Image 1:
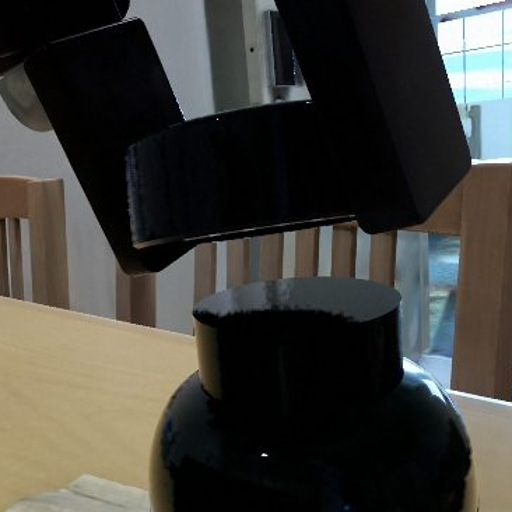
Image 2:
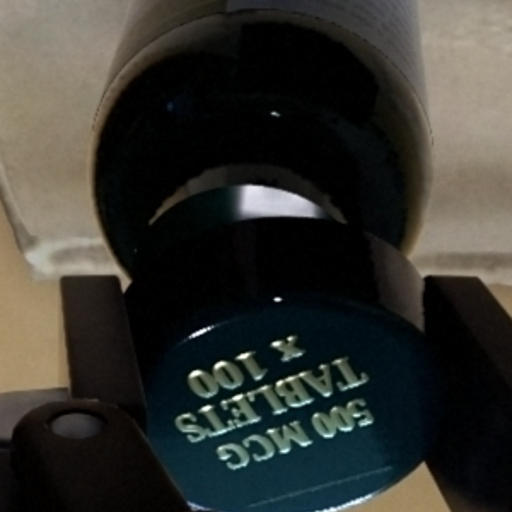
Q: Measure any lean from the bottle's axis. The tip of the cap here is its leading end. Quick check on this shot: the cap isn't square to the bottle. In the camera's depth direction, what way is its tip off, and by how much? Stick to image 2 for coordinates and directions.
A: Toward the camera, 7°
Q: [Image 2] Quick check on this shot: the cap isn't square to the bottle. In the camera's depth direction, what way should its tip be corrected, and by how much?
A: Away from the camera, 7°
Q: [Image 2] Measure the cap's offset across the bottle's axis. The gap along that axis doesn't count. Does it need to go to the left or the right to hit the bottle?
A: left
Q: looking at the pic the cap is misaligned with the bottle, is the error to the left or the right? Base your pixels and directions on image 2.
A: to the right
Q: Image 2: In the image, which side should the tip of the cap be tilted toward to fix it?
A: Right
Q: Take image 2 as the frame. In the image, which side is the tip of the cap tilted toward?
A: Left
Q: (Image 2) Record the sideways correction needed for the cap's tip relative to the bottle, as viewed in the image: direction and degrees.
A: Right, 8°
